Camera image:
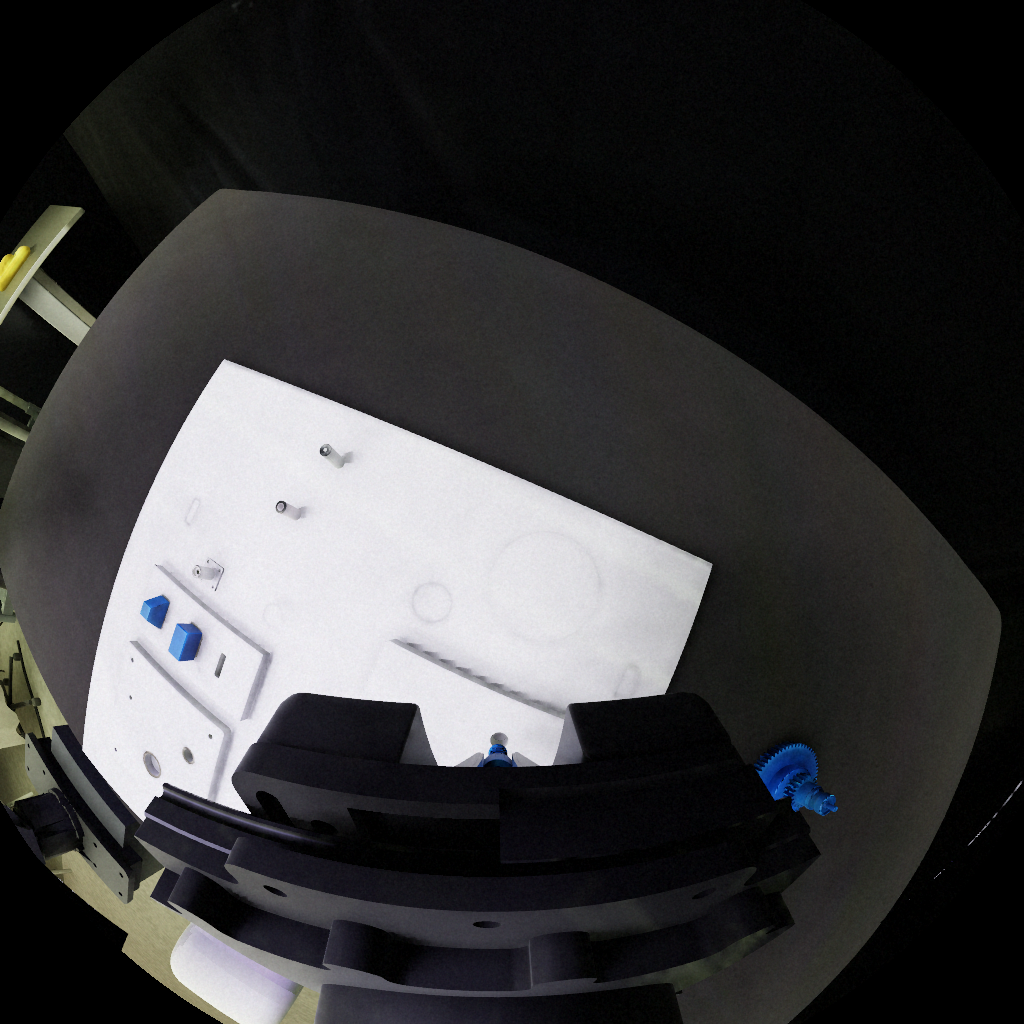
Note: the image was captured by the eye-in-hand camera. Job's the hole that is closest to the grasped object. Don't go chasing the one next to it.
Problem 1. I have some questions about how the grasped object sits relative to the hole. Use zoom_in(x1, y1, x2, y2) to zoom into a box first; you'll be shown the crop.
zoom_in(430, 680, 530, 780)
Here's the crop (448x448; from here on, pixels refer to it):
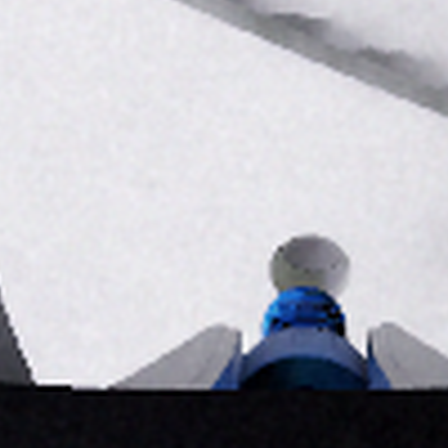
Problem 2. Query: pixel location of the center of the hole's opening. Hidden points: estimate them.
(310, 271)
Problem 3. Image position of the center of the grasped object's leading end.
(304, 323)
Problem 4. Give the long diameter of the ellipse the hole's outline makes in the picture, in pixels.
79 px
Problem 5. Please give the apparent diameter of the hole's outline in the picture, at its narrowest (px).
71 px
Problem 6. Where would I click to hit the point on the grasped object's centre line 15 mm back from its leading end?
(303, 372)
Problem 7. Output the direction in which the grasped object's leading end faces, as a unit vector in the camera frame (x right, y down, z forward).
[-0.03, 0.27, 0.96]
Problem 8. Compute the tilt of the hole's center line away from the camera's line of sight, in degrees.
19°
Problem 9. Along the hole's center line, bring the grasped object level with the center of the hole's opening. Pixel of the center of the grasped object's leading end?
(309, 231)
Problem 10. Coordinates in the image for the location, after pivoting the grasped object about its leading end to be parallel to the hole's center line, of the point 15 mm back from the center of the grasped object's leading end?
(301, 377)
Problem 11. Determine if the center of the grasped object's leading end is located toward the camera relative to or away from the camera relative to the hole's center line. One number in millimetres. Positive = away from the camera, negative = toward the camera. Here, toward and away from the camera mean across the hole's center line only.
-5
